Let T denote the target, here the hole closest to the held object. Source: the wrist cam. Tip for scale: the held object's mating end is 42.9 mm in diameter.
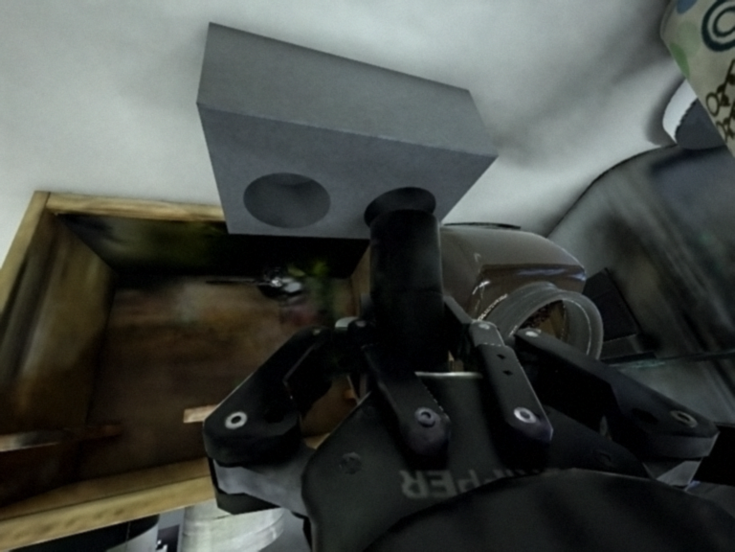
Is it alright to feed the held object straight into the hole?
Not yet. Tilt the held object's back end 11° right and 6° closer to the camera, pivoting on its leading end. Shift the held object 2.8 mm closer to the camera. Then slide it straight in.
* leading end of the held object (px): (403,225)
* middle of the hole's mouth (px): (399,212)
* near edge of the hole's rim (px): (394,189)
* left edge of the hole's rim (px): (364,222)
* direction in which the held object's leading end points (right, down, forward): [0.01, -0.97, 0.26]
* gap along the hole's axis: 8.0 mm
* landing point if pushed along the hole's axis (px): (401,214)
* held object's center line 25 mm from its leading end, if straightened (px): (412,260)
